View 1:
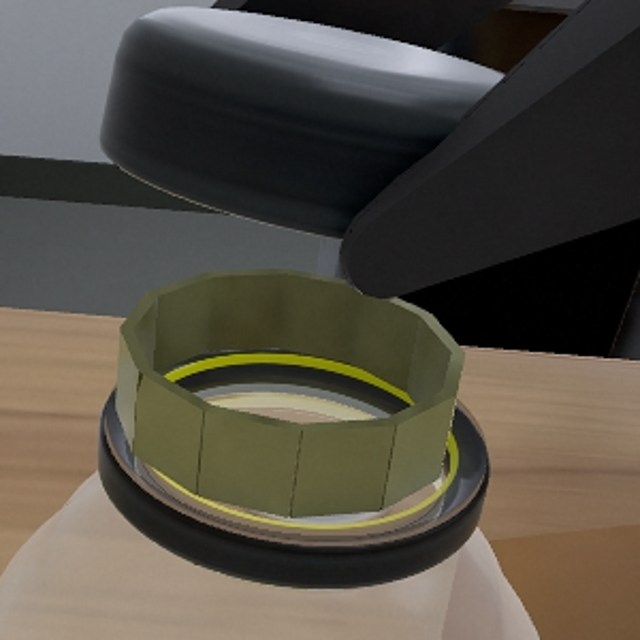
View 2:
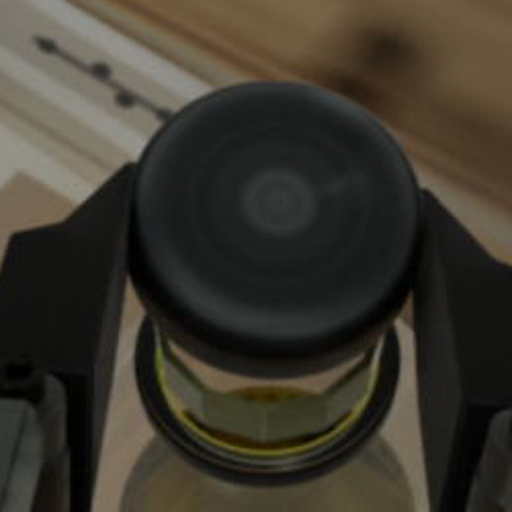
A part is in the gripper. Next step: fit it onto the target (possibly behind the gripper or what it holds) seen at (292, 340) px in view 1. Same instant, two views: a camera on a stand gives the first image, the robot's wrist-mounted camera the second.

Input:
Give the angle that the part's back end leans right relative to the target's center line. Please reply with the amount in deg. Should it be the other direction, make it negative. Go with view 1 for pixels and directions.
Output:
6
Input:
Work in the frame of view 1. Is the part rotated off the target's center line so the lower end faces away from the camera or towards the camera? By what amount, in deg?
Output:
9° towards
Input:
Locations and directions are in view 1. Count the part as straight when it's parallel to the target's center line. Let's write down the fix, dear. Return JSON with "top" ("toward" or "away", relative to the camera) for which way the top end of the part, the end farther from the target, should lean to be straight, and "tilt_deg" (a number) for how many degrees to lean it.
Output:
{"top": "toward", "tilt_deg": 9}
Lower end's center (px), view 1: [307, 183]
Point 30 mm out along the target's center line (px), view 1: [329, 48]
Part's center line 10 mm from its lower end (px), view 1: [332, 79]
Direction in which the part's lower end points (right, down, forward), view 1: [-0.18, 0.91, 0.36]
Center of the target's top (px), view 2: [270, 307]
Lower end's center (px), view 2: [272, 242]
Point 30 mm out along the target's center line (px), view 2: [272, 190]
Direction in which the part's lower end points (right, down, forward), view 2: [-0.11, 0.38, 0.92]
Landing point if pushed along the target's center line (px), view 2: [271, 305]
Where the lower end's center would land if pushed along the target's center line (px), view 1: [288, 340]
